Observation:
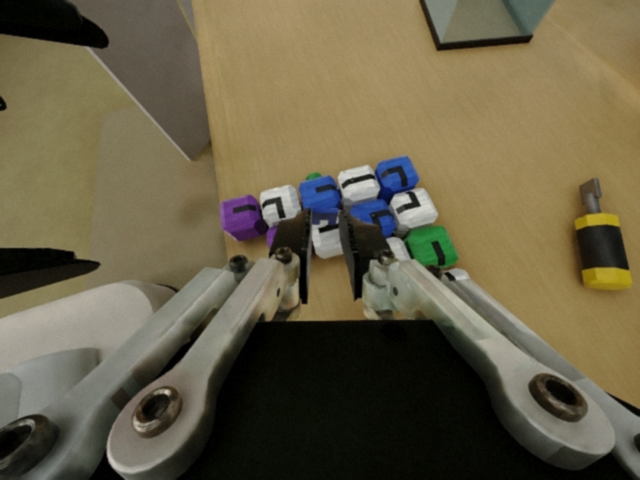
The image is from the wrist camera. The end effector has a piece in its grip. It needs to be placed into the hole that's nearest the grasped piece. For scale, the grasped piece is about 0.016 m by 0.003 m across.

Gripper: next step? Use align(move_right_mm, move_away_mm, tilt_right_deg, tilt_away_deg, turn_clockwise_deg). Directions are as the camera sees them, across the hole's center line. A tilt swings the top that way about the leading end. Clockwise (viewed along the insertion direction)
align(4.6, -0.4, -4, 3, -14)
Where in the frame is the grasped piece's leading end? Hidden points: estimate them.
[323, 224]
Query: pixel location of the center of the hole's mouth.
[330, 227]
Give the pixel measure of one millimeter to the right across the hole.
1.4
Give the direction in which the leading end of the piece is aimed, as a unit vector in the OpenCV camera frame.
[-0.01, 0.30, 0.95]
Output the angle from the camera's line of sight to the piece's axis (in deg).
21.4 deg
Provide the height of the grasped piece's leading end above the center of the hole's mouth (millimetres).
5 mm
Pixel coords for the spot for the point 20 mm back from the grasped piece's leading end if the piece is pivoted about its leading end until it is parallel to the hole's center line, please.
[322, 210]
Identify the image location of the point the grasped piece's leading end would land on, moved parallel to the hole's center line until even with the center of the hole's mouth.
[324, 227]
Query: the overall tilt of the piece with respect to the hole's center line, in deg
4.6 deg
